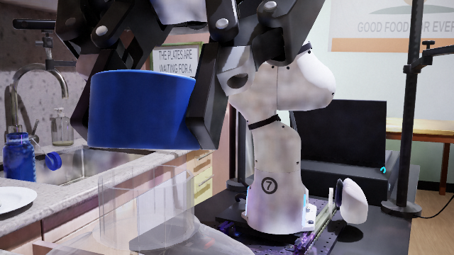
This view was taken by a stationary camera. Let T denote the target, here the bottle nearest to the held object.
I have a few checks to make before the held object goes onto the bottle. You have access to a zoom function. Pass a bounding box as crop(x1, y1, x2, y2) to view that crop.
crop(80, 40, 250, 210)
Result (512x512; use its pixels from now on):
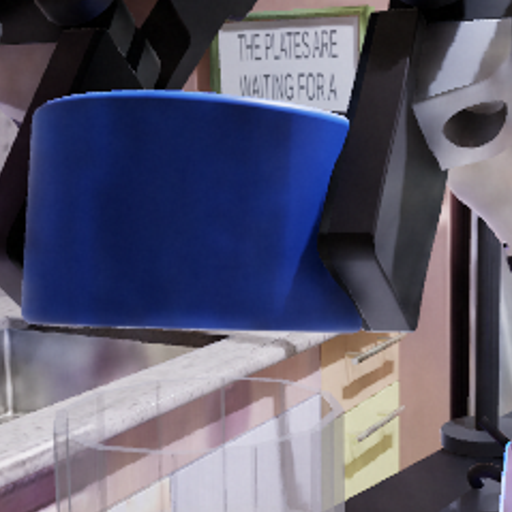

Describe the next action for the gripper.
Tilt the held object's back end 4 degrees to the left and 11 degrees toward the viewer, pivoting on its bottom. Then guide it straight on.
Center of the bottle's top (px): x=201, y=410
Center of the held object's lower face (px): x=197, y=328
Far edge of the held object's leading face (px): x=195, y=327
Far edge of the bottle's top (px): x=200, y=376
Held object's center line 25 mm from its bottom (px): x=205, y=134
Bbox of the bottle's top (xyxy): [52, 376, 341, 454]
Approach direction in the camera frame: [-0.01, 0.99, 0.14]
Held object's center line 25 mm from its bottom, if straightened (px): x=192, y=130
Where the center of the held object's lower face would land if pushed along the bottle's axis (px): x=199, y=410
